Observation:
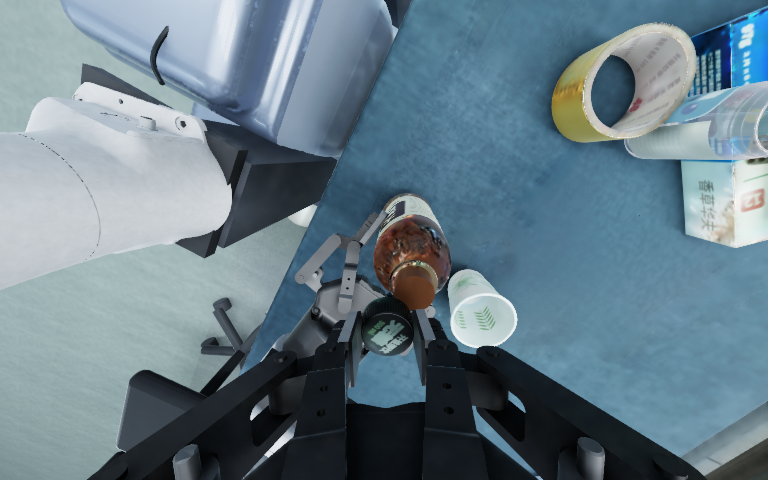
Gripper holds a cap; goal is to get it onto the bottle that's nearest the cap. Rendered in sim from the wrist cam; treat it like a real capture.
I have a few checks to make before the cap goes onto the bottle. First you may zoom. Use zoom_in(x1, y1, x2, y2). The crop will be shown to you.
zoom_in(340, 260, 510, 430)
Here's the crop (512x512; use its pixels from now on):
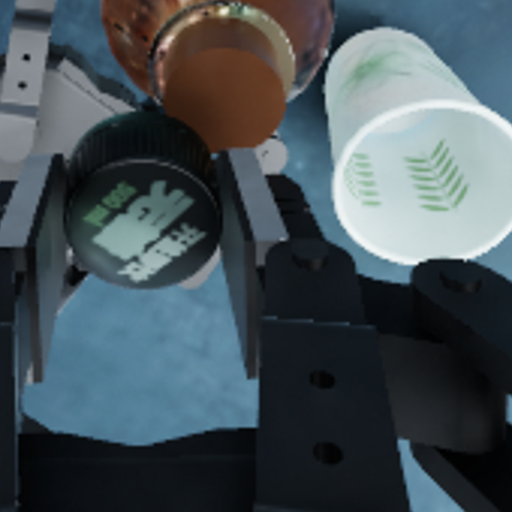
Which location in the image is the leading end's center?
(141, 176)
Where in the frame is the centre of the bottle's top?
(223, 102)
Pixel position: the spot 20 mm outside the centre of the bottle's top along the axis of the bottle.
(225, 160)
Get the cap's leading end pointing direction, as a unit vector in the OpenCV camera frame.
[0.01, -0.29, 0.96]
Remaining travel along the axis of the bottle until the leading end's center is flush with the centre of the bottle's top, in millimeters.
5.9 mm
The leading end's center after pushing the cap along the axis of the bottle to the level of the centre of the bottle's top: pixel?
(143, 159)
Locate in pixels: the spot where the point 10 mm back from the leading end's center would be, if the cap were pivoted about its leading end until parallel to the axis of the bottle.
(137, 207)
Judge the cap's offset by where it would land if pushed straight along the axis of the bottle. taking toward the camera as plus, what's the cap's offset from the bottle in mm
-15.2 mm
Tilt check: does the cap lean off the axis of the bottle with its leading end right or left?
Left
